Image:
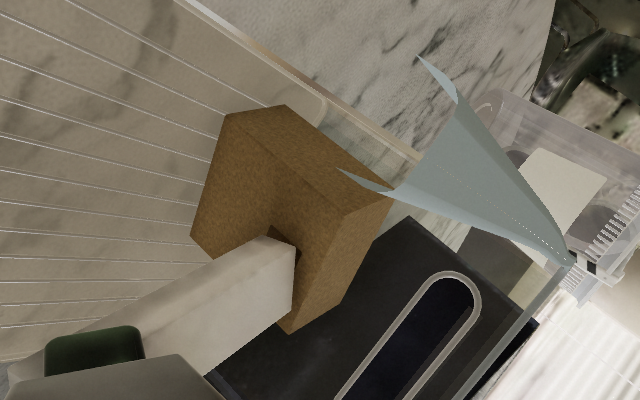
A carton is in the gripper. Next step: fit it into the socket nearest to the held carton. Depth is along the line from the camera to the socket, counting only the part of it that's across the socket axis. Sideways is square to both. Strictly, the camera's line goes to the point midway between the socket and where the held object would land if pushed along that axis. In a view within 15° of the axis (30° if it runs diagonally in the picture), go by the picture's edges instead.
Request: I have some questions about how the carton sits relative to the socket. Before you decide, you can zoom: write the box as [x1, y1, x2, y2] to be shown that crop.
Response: [100, 120, 380, 400]
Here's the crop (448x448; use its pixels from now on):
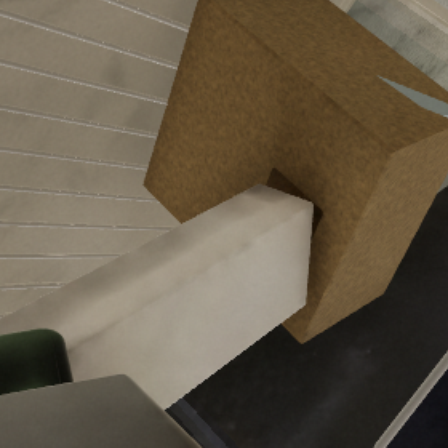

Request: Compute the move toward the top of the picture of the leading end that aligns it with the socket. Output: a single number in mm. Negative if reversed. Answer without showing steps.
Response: +2.7

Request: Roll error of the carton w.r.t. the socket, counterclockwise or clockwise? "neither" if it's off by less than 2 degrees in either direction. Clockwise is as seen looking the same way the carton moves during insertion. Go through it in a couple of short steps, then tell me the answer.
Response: Across its leading end, its midline runs from [279, 293] to [286, 191]
Matched to the socket, that would run from [264, 284] to [303, 200]
So it's rolled about 20° counterclockwise
Final answer: counterclockwise

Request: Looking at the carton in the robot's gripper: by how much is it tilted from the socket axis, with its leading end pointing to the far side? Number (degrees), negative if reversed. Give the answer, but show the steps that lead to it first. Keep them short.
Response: Leading end at [283, 243]
50 mm back along its center line: [124, 344]
If it were straight, that would be at [101, 332]
The difference has a component of 13.7 px to the near side
At about 2.83 px/mm, that's 13.7 / 2.83 = 4.8 mm
Its back end leans asin(4.8 / 50) = 6° that way, so its leading end points to the far side
Final answer: +6

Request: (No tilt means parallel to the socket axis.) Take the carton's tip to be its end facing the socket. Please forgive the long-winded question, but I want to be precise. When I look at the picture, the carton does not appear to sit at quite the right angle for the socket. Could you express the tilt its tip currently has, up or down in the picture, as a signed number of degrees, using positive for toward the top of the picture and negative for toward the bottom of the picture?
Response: +4°

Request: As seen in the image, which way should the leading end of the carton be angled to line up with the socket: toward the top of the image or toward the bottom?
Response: bottom

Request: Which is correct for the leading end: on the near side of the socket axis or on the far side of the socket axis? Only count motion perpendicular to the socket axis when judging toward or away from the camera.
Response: near side

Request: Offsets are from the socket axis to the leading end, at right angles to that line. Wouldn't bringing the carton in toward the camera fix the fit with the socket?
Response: No
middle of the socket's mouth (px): [279, 232]
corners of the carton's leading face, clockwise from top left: [259, 181], [315, 202], [307, 305], [253, 282]
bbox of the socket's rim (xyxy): [239, 165, 324, 296]
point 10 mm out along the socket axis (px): [249, 246]
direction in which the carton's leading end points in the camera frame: [0.52, -0.27, 0.81]
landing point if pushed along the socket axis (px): [291, 239]
